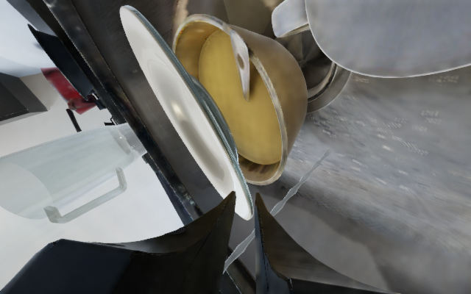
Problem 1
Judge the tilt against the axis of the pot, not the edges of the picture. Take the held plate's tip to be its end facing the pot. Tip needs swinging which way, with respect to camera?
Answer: Away from the camera.
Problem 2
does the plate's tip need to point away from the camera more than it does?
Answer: yes
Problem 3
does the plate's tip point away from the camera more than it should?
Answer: no
